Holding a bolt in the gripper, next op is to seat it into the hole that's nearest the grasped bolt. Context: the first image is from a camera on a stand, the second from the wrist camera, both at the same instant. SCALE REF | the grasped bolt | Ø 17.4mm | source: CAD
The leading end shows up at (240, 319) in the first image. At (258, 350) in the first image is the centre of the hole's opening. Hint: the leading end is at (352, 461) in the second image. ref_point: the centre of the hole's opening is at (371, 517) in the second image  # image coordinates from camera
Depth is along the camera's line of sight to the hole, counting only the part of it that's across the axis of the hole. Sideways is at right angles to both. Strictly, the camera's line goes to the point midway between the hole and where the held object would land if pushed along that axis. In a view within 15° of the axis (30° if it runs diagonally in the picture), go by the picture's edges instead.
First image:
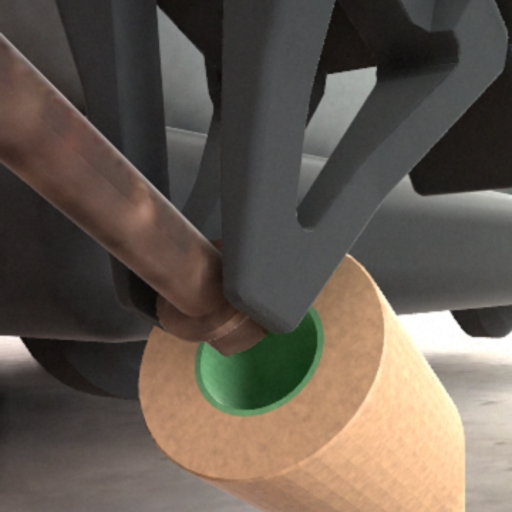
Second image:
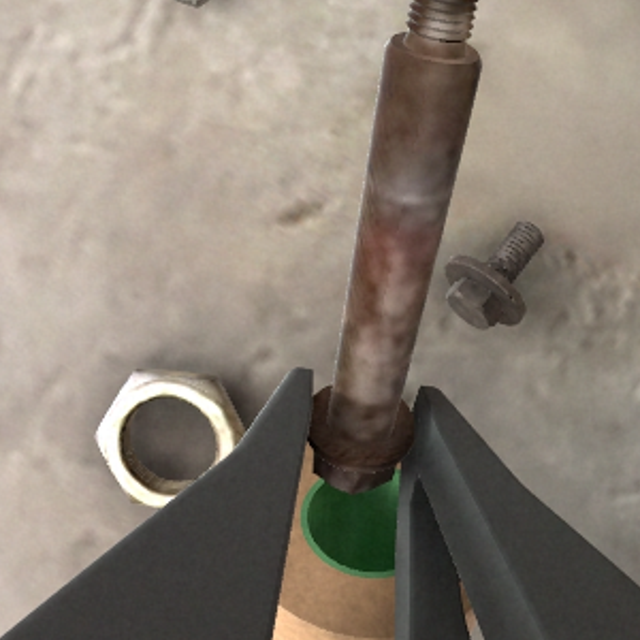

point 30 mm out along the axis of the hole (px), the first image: (163, 263)
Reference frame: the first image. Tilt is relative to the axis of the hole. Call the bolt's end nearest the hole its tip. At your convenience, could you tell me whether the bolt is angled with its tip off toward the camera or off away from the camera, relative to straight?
Toward
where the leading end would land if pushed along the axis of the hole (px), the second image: (347, 512)
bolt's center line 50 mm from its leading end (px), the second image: (406, 195)
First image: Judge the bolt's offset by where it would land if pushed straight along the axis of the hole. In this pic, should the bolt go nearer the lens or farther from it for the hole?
Farther
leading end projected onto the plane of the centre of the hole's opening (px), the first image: (278, 355)
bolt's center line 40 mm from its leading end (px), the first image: (61, 155)
